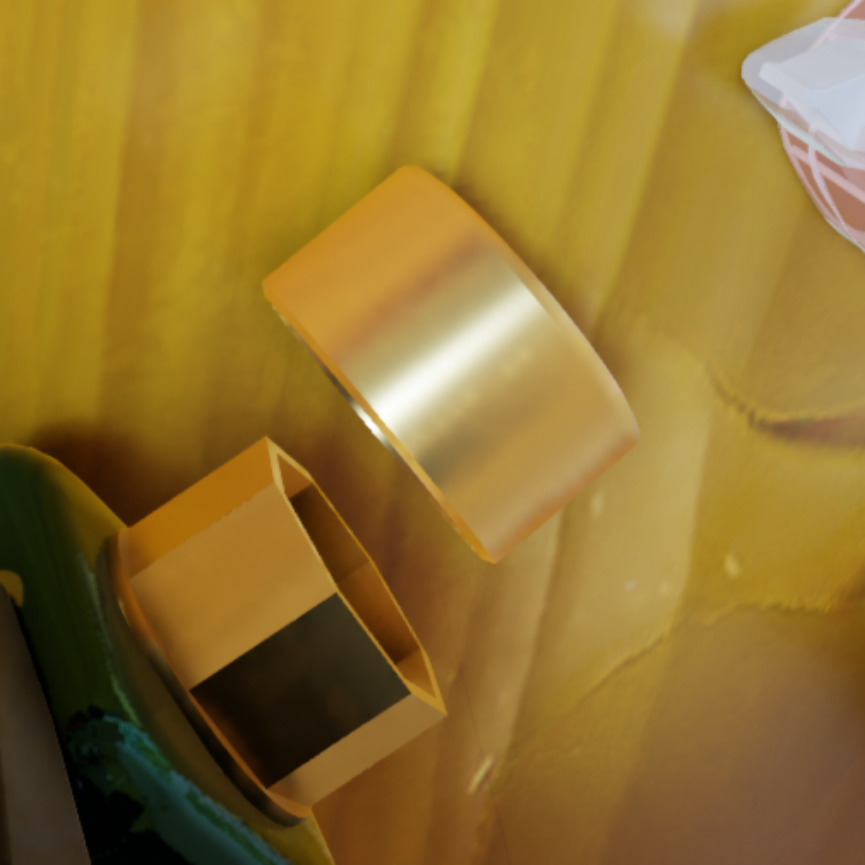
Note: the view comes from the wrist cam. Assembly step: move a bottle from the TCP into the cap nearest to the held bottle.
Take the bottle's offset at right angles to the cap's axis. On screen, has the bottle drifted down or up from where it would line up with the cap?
Down
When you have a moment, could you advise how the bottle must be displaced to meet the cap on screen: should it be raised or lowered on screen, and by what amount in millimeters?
Raised, 8.3 mm
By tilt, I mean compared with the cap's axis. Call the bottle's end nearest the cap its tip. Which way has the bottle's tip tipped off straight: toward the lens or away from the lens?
Toward the lens, by 5°.
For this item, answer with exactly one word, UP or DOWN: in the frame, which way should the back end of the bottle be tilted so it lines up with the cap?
DOWN
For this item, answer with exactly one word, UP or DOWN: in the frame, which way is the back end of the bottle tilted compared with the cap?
UP
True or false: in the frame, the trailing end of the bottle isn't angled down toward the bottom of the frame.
True
